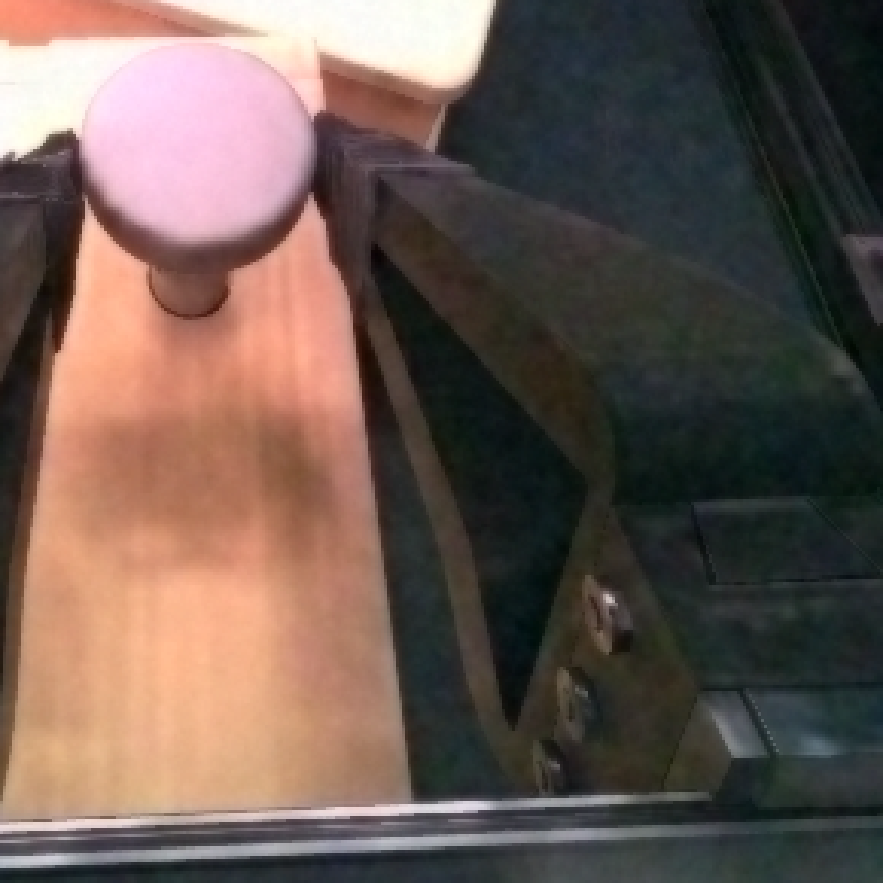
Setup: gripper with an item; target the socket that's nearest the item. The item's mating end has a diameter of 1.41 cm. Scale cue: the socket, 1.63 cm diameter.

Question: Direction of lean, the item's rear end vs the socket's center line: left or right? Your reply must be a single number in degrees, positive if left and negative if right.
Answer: -0.7
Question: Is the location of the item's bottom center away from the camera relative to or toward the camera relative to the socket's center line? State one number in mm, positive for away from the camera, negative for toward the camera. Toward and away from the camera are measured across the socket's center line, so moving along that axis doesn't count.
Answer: -1.7
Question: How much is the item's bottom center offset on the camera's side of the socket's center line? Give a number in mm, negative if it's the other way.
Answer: 1.7
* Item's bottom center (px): (188, 279)
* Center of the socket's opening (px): (190, 276)
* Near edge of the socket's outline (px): (189, 318)
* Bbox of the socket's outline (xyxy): [147, 236, 233, 318]
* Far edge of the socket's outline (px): (191, 236)
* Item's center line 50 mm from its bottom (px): (196, 153)
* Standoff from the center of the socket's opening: 2.3 mm
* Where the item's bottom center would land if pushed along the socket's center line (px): (188, 284)
